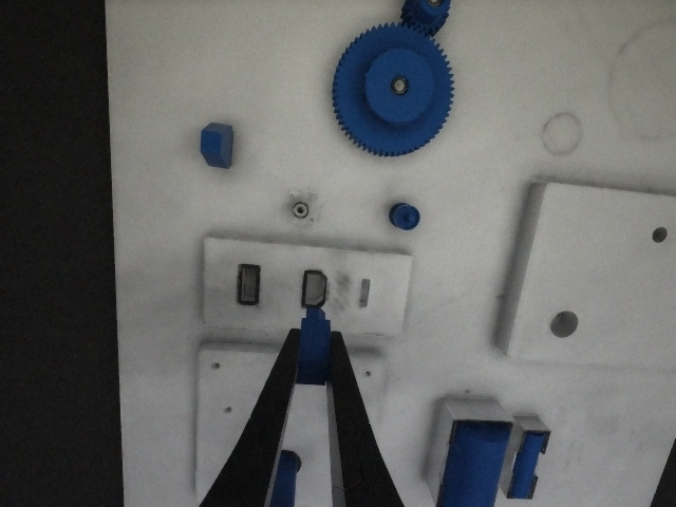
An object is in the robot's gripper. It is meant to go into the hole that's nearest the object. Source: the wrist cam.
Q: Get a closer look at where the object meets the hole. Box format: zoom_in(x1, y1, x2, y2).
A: zoom_in(250, 240, 390, 380)
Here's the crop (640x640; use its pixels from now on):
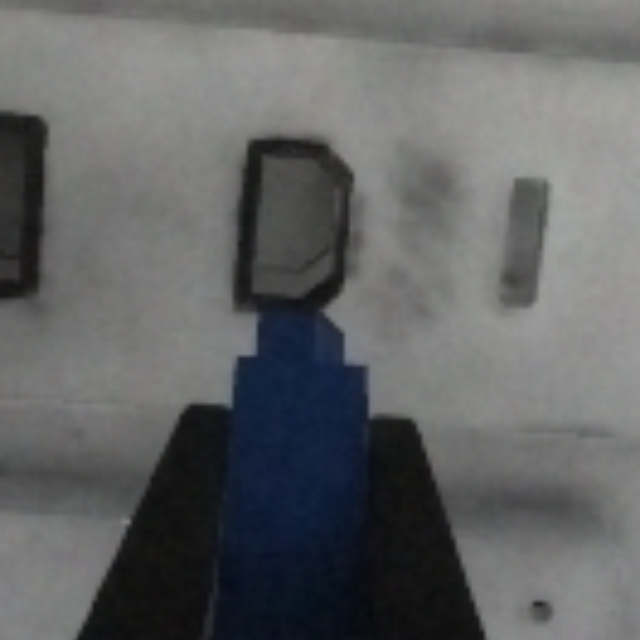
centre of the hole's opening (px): (296, 229)
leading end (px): (295, 374)
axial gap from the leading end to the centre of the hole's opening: 37 mm
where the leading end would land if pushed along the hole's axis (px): (295, 250)
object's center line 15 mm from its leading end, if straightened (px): (295, 443)

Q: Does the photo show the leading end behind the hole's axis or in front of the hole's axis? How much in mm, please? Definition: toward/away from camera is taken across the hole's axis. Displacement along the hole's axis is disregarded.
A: 3 mm behind

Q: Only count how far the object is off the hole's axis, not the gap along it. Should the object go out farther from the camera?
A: No

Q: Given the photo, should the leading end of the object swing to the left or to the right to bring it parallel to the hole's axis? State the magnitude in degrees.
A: 2 degrees left

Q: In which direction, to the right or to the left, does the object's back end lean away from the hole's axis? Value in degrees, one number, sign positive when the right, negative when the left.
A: -2

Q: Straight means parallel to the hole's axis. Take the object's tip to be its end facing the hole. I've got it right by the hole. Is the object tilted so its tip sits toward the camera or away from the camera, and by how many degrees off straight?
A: Tip toward the camera, 15°

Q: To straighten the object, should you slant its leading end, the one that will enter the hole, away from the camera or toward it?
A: away

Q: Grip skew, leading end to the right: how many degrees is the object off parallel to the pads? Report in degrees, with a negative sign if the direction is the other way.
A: 0
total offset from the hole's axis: 3 mm
